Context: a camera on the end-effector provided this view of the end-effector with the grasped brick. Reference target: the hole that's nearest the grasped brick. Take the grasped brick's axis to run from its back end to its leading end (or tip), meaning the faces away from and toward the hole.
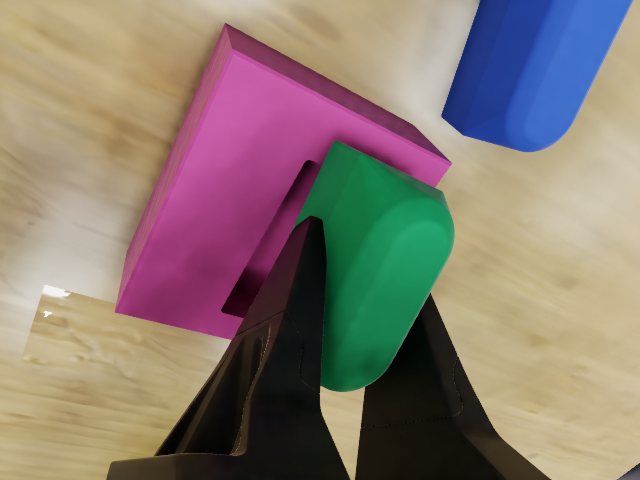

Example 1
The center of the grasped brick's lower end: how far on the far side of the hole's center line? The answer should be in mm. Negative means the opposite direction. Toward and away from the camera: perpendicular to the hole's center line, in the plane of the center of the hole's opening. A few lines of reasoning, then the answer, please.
Leading end at (331, 248), hole at (303, 256)
Gap along the axis ≈ 9.5 mm
Pushed straight in, it lands at (325, 232)
Its miss has a component of 15.2 px nearer to the camera
Scale that way ≈ 2.31 px/mm
Offset = 15.2 / 2.31 = 6.6 mm
Answer: -6.6
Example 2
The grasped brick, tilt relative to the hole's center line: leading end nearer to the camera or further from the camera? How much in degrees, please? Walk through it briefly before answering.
Leading end at (331, 248)
30 mm back along its center line: (373, 290)
If it were straight, that would be at (356, 309)
The difference has a component of 10.0 px nearer to the camera
At about 2.61 px/mm, that's 10.0 / 2.61 = 3.8 mm
Its back end leans asin(3.8 / 30) = 7° that way, so its leading end points further from the camera
Answer: 7 degrees further
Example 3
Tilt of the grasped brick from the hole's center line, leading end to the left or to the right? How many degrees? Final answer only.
12 degrees left
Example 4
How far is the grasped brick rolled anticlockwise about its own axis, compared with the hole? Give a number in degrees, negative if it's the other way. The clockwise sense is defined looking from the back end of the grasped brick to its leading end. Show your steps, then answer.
Across its leading end, its midline runs from (290, 330) to (375, 158)
Matched to the hole, that would run from (291, 330) to (374, 158)
So it's rolled about 0°
Answer: 0
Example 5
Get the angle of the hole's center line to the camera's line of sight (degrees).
37
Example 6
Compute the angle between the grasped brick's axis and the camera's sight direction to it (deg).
33
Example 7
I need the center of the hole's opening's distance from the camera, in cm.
16.9 cm
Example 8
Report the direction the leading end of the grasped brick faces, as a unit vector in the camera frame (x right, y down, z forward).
[-0.36, -0.37, 0.86]
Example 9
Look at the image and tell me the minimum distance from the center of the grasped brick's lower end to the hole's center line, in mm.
11.9
